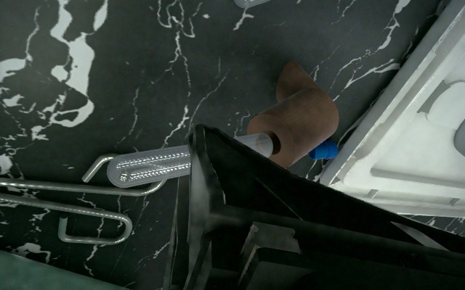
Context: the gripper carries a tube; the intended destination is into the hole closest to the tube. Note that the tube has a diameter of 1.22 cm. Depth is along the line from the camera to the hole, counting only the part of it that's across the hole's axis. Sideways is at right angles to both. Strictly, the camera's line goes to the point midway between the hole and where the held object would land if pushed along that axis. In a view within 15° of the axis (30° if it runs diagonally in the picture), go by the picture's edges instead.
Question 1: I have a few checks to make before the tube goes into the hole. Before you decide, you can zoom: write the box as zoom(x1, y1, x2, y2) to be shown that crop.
zoom(230, 80, 330, 180)
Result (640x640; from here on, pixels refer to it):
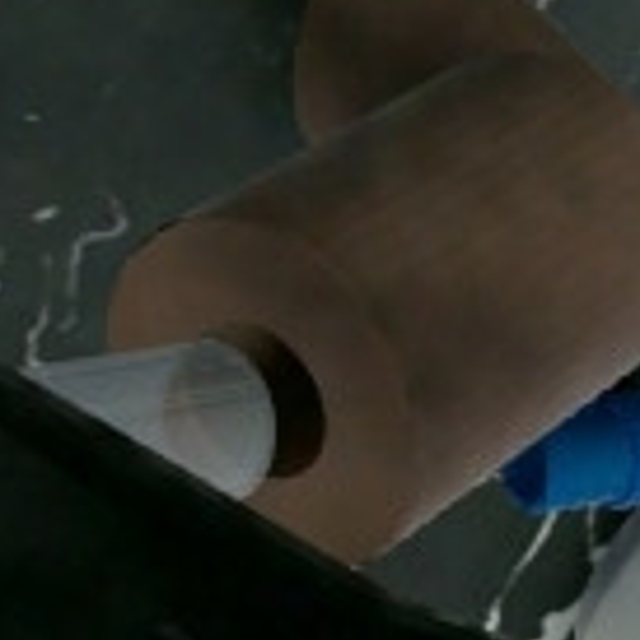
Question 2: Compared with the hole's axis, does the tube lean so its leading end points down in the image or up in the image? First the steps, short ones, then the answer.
Leading end at x=214, y=421
10 mm back along its center line: x=116, y=439
If it were straight, that would be at x=127, y=476
The difference has a component of 37.4 px up in the image
At about 13.93 px/mm, that's 37.4 / 13.93 = 2.7 mm
Its tail end leans asin(2.7 / 10) = 16° that way, so its leading end points down in the image
Answer: Down
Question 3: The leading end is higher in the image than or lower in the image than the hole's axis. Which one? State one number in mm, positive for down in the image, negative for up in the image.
-0.3
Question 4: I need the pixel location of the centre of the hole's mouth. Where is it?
x=254, y=400
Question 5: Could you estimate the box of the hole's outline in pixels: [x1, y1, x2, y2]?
[187, 321, 325, 479]
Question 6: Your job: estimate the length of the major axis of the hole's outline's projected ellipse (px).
173 px
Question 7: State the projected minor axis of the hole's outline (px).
119 px
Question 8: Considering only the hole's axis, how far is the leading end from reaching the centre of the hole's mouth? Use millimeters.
4.4 mm
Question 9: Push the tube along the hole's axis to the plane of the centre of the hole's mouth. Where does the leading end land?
x=250, y=398
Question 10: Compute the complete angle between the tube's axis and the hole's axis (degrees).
16 degrees
